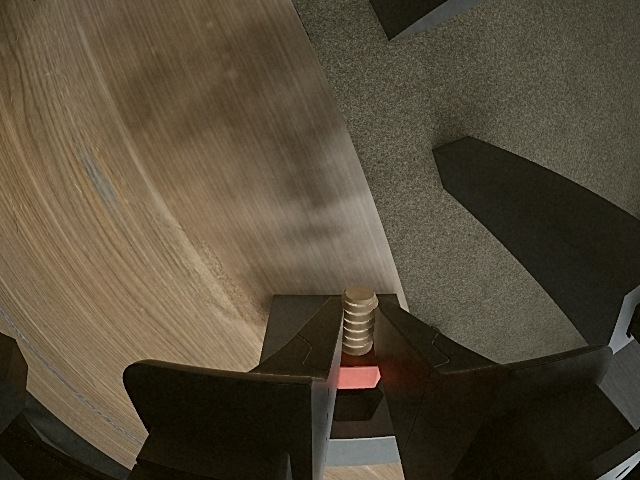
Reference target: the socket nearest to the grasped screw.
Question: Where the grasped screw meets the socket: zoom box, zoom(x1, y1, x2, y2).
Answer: zoom(240, 220, 470, 450)
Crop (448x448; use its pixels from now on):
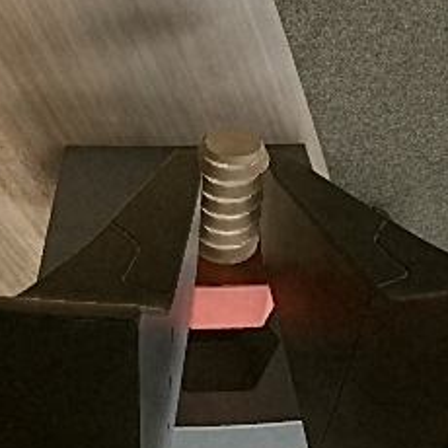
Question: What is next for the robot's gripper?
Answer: Swing the grasped screw's rear end 6° nearer to the camera, pivoting on its leading end. Move the grasped screw 2.2 mm further from the camera. Then push it straight in.
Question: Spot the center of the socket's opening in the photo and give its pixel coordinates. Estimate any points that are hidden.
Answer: (216, 342)
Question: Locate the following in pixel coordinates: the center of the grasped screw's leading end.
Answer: (220, 285)
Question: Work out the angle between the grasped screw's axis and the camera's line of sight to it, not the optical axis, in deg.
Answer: 44°
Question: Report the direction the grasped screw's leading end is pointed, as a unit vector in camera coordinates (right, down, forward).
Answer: [-0.01, 0.93, 0.37]
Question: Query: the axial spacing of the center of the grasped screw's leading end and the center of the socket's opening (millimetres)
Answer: 25.6 mm
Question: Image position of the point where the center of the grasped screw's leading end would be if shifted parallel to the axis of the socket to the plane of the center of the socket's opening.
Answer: (213, 350)
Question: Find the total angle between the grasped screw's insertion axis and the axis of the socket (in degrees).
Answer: 6°
